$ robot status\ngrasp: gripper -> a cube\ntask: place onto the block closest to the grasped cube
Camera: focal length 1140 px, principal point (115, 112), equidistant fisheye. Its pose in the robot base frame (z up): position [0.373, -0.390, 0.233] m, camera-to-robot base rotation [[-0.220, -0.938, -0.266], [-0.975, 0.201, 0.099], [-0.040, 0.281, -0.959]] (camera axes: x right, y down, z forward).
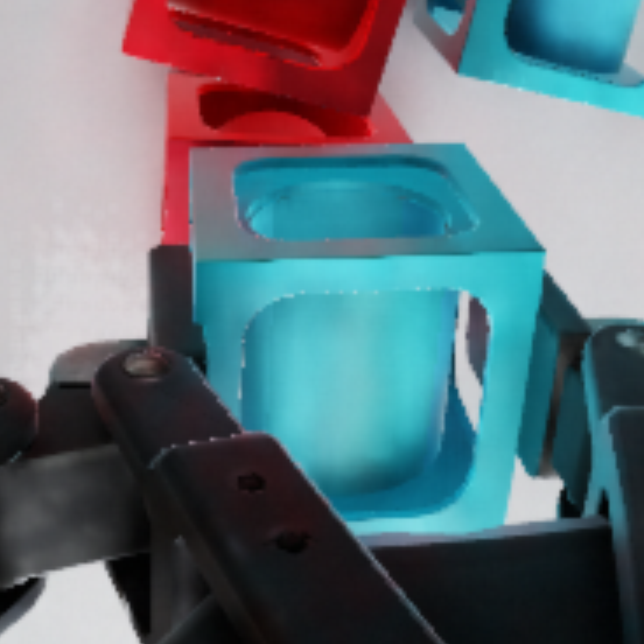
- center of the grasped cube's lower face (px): (323, 272)
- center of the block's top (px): (286, 261)
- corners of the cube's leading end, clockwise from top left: (188, 146), (464, 141), (441, 383), (188, 393)
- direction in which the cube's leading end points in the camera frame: [0.01, -0.28, 0.96]
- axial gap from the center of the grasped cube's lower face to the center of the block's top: 16.9 mm
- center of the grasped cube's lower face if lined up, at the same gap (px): (297, 302)
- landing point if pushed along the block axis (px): (311, 233)
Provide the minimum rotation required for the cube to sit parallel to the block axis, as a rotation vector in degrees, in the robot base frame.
[-1, 0, 0]
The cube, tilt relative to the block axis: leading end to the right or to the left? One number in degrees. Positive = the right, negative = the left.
-1.5
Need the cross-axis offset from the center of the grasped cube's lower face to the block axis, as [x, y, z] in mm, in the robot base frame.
[-4.4, 5.2, 0.0]
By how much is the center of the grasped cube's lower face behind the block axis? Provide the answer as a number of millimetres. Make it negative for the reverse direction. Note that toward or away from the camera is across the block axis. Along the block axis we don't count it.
-3.9
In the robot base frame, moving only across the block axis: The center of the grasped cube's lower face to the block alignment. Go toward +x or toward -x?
-x
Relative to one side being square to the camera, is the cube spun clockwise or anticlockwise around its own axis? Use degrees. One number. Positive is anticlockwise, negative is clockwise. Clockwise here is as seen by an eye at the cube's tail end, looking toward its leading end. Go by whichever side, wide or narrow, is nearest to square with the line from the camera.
-21.3
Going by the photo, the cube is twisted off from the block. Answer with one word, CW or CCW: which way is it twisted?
CCW
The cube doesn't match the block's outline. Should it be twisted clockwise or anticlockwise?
clockwise
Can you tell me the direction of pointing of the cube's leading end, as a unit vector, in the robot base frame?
[0.00, 0.03, -1.00]
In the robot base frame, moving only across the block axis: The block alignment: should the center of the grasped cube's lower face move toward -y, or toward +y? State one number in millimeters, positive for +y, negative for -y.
+5.2
